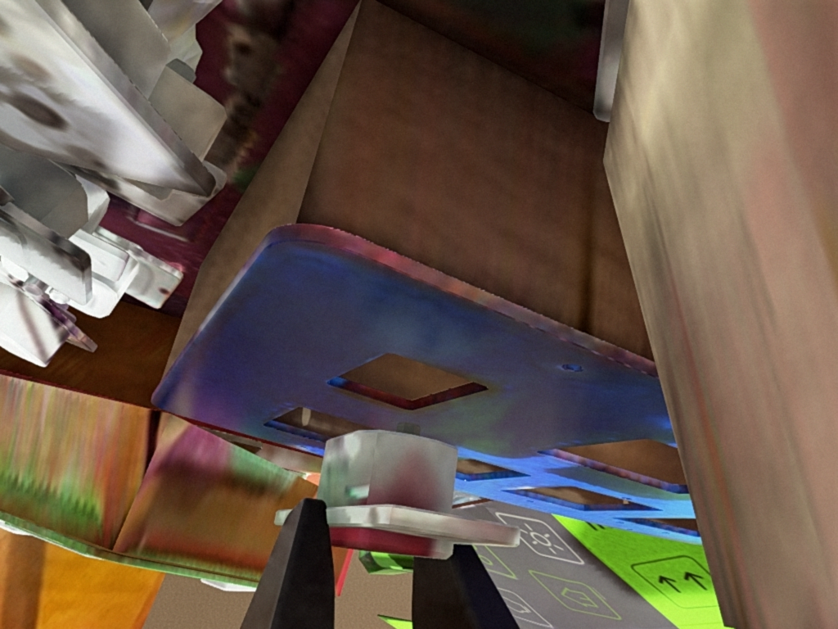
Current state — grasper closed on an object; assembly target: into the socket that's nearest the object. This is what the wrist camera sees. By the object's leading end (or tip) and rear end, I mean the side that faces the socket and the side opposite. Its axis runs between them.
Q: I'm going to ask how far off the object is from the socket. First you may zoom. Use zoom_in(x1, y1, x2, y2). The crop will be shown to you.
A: zoom_in(270, 279, 620, 629)
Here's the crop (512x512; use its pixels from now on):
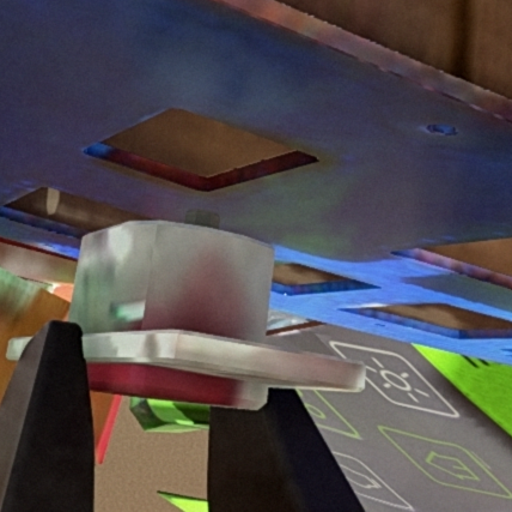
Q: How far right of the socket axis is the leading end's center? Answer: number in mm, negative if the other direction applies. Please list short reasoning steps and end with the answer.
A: Leading end at [178, 219], socket at [191, 154]
Gap along the axis ≈ 8.3 mm
Pushed straight in, it lands at [191, 157]
Its miss has a component of 1.4 px right
Scale that way ≈ 7.62 px/mm
Offset = 1.4 / 7.62 = 0.2 mm
=> 0.2
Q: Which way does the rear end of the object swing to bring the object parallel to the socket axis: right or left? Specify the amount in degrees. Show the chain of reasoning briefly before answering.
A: Leading end at [178, 219]
20 mm back along its center line: [156, 382]
If it were straight, that would be at [144, 380]
The difference has a component of 12.7 px right
At about 8.22 px/mm, that's 12.7 / 8.22 = 1.5 mm
Its rear end leans asin(1.5 / 20) = 4° that way, so its leading end points left
=> left, 4°
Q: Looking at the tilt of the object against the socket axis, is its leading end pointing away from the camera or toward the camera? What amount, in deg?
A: 0°
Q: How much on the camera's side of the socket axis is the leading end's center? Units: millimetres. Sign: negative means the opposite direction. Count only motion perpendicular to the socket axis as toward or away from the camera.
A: -1.7
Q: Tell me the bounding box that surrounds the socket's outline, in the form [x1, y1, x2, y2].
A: [79, 106, 323, 190]
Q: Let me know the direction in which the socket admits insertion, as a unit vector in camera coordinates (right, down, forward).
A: [0.20, -0.91, 0.36]
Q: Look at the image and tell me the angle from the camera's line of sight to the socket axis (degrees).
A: 75°
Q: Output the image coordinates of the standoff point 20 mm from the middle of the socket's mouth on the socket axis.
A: [157, 309]
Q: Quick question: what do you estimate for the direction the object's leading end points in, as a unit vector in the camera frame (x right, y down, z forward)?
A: [0.12, -0.93, 0.36]
